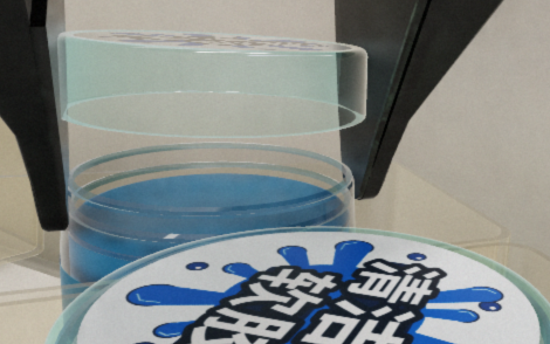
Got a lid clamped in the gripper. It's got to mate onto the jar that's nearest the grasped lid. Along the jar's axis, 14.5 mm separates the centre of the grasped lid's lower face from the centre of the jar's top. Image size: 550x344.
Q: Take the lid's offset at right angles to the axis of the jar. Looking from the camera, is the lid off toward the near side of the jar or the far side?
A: Near side
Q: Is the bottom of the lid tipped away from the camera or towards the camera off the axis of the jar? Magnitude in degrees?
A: Towards, 0.8°
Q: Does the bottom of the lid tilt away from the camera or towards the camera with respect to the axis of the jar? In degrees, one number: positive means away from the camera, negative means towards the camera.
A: -0.8
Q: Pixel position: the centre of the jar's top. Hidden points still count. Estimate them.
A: (218, 169)
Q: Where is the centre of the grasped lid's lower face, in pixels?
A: (220, 110)
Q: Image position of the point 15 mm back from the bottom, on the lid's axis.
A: (221, 44)
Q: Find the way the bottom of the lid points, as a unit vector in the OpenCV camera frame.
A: [-0.07, 0.98, 0.17]
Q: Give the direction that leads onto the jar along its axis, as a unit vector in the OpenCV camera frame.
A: [-0.07, 0.98, 0.19]
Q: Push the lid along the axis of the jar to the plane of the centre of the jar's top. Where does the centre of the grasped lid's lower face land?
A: (220, 172)
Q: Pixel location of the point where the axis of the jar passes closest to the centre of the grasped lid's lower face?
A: (218, 108)
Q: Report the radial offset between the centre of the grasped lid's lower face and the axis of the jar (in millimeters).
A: 3 mm
